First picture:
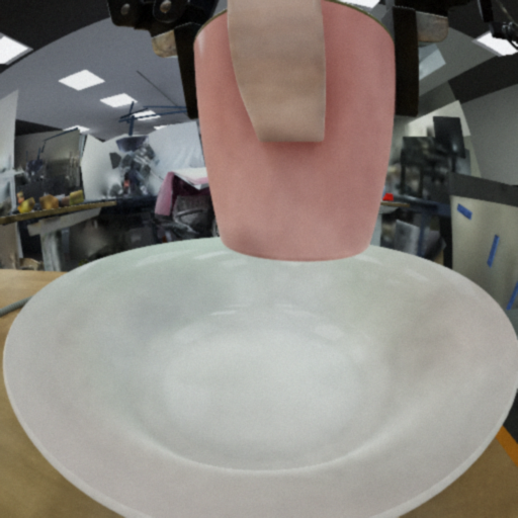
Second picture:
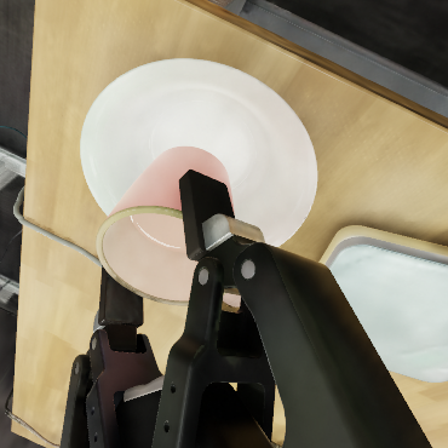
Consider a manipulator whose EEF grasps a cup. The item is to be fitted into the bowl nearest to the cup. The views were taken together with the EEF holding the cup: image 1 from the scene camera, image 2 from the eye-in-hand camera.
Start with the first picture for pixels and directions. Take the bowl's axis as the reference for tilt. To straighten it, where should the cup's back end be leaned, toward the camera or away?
It should be leaned away from the camera.
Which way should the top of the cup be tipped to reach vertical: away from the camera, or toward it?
away
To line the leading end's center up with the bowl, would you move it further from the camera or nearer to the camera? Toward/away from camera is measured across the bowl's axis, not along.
Nearer
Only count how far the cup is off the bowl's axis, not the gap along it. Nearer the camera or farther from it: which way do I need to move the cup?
Nearer the camera.
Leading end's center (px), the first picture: (295, 240)
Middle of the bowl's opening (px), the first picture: (261, 272)
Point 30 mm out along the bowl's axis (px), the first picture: (261, 183)
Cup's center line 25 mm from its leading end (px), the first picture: (296, 165)
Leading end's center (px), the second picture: (189, 179)
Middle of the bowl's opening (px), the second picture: (187, 183)
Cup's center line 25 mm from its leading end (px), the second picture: (181, 205)
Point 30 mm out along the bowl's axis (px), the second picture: (176, 211)
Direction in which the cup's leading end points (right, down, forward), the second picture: [0.21, -0.59, 0.78]
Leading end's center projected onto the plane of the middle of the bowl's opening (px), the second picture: (193, 170)
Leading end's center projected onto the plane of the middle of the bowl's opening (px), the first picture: (294, 271)
